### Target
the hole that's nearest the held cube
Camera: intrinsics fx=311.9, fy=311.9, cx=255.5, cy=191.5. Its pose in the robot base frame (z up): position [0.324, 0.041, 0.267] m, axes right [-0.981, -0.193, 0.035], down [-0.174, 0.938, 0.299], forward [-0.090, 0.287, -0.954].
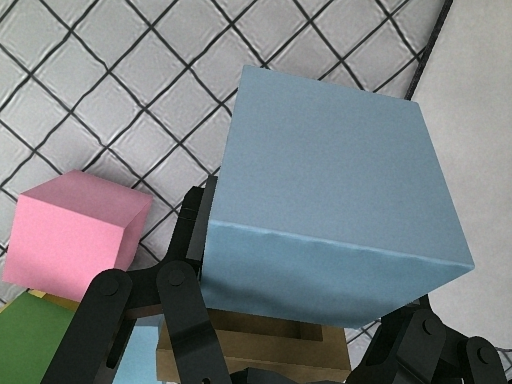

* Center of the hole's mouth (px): [259, 276]
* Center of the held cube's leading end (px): [282, 246]
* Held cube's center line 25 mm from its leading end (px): [296, 220]
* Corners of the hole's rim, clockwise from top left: [209, 224], [310, 239], [323, 342], [189, 326]
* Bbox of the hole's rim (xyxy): [189, 224, 323, 342]
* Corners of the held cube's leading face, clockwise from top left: [224, 178], [345, 201], [357, 332], [197, 307]
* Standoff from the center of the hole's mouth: 53 mm
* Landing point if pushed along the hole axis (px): [261, 301]
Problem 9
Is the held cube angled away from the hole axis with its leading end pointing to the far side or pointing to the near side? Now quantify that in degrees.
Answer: 12° to the far side
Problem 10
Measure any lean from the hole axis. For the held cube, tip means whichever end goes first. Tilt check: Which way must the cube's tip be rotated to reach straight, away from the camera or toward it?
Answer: The tip must be rotated 12° toward the camera.
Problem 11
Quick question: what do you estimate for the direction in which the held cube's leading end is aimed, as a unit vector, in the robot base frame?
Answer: [0.00, 0.81, -0.59]
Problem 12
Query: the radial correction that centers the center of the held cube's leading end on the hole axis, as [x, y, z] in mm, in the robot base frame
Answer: [1.8, -7.0, -16.1]
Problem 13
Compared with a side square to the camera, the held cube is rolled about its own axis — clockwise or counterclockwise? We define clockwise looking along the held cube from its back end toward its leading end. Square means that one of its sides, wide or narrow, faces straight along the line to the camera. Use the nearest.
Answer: Counterclockwise
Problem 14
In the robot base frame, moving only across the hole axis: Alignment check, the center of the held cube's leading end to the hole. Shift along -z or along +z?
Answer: -z
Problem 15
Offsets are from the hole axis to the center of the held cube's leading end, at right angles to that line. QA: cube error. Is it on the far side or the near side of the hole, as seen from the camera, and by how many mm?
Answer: Near side, 16 mm
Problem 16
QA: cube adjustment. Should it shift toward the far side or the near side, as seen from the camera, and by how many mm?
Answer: Far side, 16 mm
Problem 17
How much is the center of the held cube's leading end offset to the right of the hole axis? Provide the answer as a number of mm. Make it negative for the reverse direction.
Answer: 6
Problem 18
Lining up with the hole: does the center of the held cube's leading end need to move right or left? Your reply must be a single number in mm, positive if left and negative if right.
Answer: 6
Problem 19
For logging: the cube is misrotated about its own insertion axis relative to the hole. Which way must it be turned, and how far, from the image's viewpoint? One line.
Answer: counterclockwise 2 degrees
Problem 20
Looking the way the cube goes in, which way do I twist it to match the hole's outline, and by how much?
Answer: Counterclockwise, 2°
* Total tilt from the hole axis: 12°
